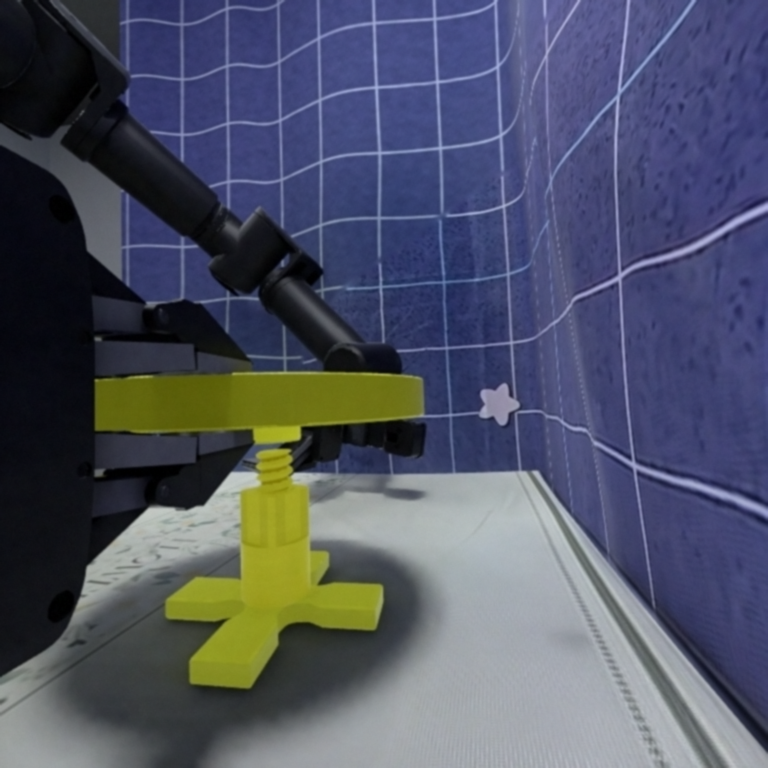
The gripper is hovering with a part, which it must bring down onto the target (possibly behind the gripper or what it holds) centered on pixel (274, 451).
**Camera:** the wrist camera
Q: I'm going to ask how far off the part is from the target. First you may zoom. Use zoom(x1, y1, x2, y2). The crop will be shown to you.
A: zoom(220, 370, 330, 480)
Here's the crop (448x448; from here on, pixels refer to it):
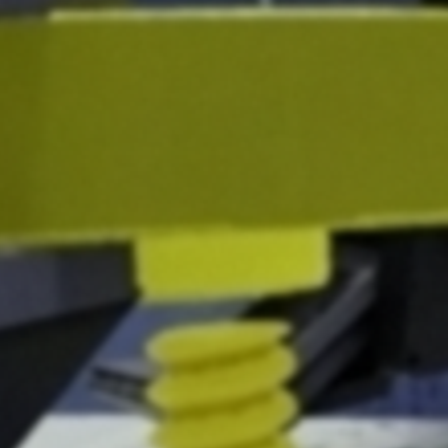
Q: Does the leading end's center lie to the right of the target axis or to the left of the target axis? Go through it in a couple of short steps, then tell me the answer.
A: Leading end at (187, 288), target at (220, 331)
Gap along the axis ≈ 7.2 mm
Pushed straight on, it lands at (188, 336)
Its miss has a component of 32.2 px left
Scale that way ≈ 6.89 px/mm
Offset = 32.2 / 6.89 = 4.7 mm
Answer: left
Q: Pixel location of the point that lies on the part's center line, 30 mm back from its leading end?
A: (183, 88)
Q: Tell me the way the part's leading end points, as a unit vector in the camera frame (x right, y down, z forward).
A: [0.03, 1.00, -0.05]
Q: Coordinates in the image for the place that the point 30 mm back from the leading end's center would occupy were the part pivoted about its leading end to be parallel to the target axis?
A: (184, 88)
